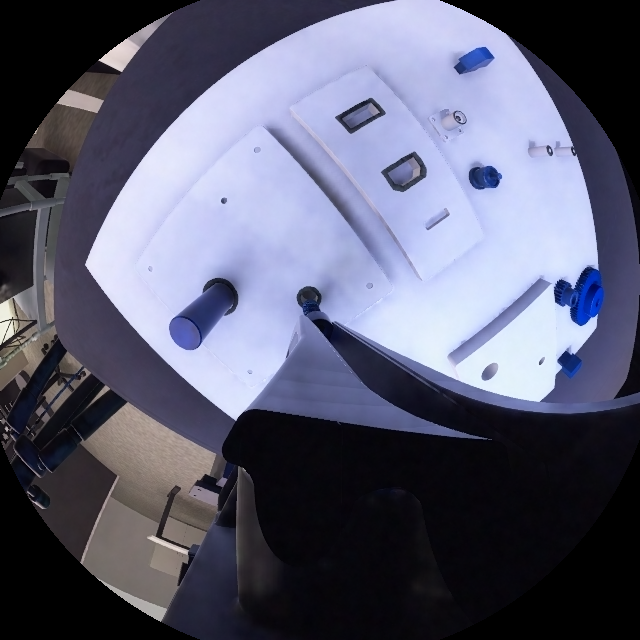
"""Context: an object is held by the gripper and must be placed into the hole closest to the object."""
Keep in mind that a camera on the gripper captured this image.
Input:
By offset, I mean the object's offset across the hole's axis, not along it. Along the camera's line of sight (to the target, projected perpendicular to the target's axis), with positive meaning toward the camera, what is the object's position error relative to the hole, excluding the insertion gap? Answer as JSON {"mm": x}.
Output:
{"mm": -2}
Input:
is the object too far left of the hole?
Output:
no
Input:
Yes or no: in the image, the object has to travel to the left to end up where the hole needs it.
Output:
Yes
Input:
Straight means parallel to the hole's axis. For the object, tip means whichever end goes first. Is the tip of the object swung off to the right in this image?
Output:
No.
